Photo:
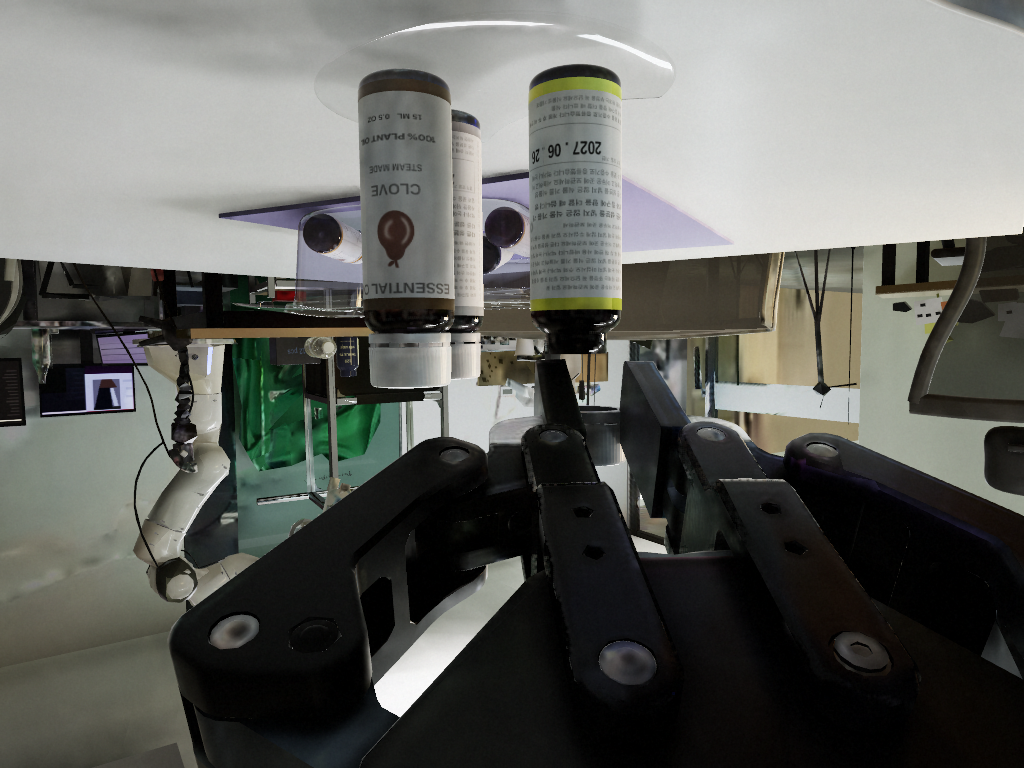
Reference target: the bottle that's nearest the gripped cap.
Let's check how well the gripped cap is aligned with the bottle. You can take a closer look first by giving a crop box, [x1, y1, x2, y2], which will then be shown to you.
[520, 320, 650, 450]
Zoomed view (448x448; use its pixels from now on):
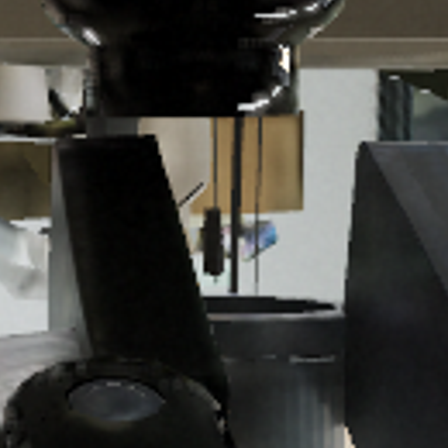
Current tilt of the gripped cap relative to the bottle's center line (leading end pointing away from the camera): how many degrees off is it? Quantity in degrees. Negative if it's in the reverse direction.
1
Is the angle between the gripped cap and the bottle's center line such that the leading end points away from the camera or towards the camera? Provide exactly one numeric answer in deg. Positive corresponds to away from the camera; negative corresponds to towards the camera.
1
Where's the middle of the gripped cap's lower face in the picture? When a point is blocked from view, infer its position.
(229, 305)
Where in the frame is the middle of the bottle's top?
(192, 114)
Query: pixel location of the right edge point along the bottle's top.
(300, 113)
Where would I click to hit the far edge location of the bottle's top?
(193, 111)
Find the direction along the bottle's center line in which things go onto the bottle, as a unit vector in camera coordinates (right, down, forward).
[-0.01, -1.00, -0.07]
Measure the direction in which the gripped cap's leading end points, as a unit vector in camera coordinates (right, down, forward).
[0.01, -1.00, -0.05]
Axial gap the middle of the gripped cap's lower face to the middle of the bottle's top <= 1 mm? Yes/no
no
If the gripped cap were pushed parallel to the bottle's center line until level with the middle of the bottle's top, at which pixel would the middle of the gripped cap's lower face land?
(228, 114)
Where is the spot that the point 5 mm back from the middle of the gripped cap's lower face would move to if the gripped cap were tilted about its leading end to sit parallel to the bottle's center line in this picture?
(229, 369)
